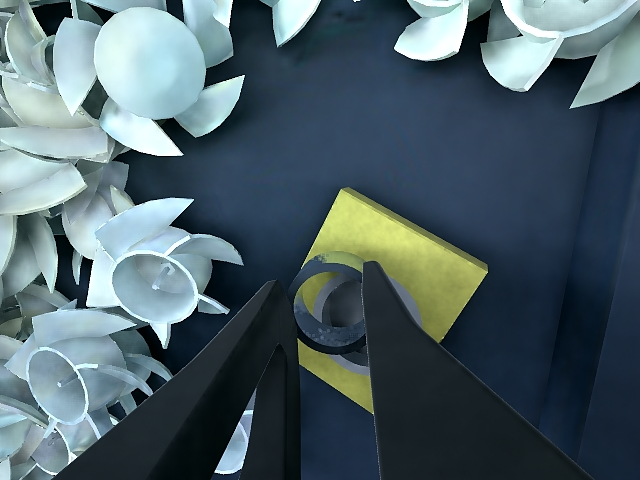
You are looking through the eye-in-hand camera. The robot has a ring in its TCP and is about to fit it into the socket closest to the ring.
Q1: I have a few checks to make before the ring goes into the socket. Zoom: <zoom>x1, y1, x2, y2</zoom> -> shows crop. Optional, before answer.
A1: <zoom>210, 160, 480, 430</zoom>
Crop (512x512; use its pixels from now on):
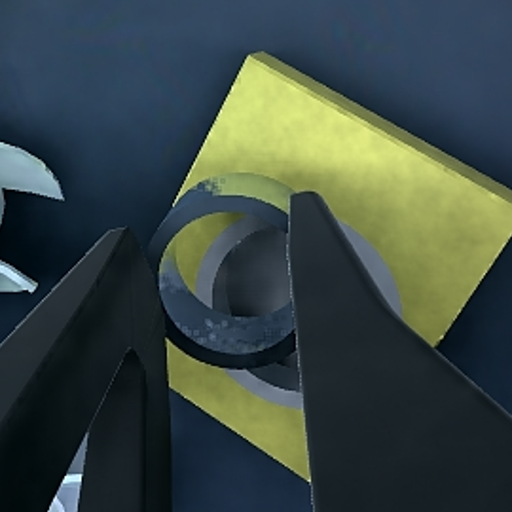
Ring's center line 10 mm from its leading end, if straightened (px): (219, 277)
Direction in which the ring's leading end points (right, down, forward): [0.15, -0.22, 0.96]
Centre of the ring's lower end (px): (242, 253)
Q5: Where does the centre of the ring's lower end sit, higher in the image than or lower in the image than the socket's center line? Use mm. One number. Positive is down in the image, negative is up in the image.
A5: -9
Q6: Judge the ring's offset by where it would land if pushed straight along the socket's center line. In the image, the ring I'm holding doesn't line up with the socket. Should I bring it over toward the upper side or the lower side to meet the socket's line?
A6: lower
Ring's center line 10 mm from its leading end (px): (233, 280)
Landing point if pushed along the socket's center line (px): (251, 244)
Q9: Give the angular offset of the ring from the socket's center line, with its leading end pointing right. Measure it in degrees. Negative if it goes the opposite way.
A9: -11
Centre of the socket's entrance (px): (294, 310)
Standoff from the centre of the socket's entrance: 4 mm
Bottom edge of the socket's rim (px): (292, 391)
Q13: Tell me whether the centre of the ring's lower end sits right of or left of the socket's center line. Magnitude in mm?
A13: Left, 6 mm
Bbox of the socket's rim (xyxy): [212, 225, 382, 392]
